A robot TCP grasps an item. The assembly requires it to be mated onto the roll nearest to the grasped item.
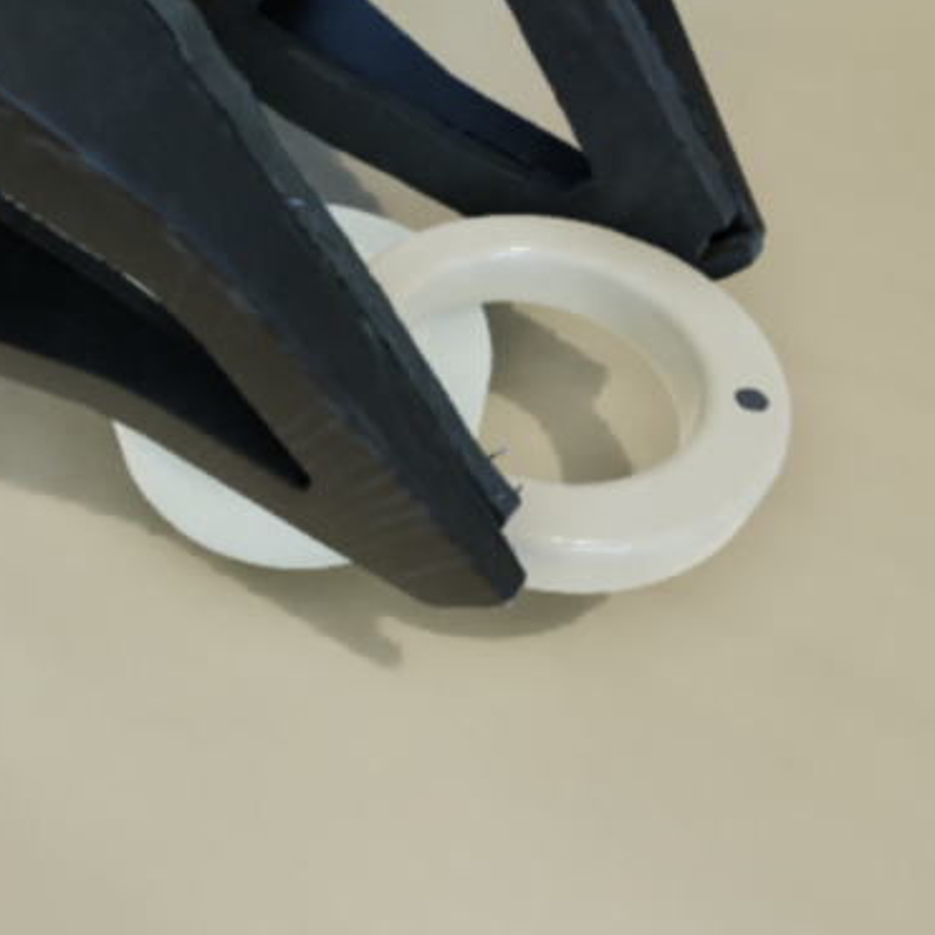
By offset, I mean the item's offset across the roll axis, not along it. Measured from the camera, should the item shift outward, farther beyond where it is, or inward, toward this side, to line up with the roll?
Outward

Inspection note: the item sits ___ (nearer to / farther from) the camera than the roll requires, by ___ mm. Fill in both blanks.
Nearer to, 8.1 mm

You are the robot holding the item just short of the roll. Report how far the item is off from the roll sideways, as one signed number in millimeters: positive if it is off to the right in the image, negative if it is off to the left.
+24.6 mm

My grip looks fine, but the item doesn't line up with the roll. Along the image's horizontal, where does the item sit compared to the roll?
To the right of it.

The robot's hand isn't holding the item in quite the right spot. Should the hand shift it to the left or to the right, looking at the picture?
It should shift it to the left.
